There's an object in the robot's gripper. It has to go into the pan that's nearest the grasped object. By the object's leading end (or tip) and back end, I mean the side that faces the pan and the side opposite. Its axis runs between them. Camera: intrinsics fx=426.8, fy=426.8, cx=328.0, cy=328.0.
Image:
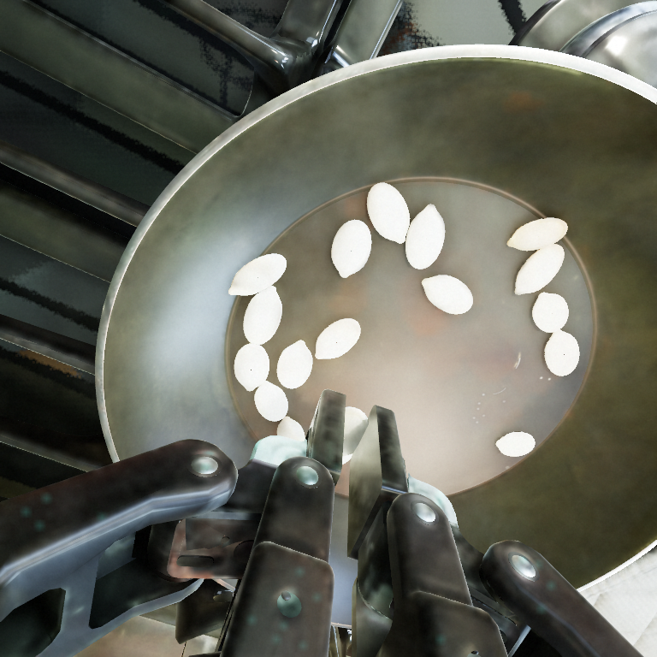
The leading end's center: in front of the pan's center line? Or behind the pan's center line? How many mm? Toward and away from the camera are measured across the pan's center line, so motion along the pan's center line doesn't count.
9.2 mm in front
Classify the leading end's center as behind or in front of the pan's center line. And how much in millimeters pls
9.2 mm in front
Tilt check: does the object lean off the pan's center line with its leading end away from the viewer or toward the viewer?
toward
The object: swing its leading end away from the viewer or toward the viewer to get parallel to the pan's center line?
away
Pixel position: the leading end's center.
(346, 428)
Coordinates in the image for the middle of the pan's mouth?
(432, 429)
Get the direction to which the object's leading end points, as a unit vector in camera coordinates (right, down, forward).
[0.15, -0.55, 0.82]
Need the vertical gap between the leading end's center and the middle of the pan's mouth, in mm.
2.8
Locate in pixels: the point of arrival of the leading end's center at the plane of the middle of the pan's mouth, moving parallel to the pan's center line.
(345, 422)
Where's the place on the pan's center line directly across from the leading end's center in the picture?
(435, 435)
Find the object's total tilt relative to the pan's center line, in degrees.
13
